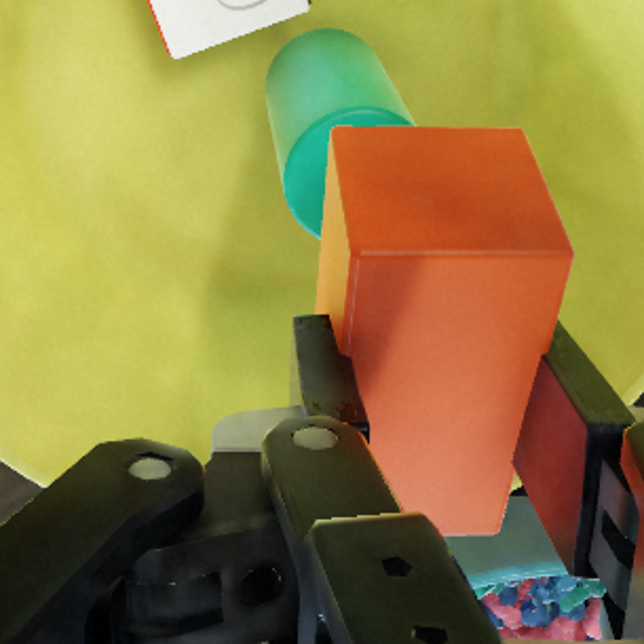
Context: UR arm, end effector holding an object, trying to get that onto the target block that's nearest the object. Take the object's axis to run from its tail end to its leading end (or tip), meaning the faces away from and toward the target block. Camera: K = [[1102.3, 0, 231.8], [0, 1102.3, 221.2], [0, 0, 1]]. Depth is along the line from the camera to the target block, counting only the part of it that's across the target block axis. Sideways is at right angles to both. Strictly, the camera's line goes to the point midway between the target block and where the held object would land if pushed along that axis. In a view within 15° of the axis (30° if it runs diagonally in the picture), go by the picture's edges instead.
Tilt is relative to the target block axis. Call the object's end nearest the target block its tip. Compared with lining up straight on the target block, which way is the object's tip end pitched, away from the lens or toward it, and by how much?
Toward the lens, 14°

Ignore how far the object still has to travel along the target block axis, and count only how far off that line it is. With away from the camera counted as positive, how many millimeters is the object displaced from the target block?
6 mm

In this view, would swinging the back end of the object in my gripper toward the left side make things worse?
Yes

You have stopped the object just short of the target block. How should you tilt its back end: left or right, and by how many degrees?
Right, 6°

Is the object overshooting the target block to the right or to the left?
right
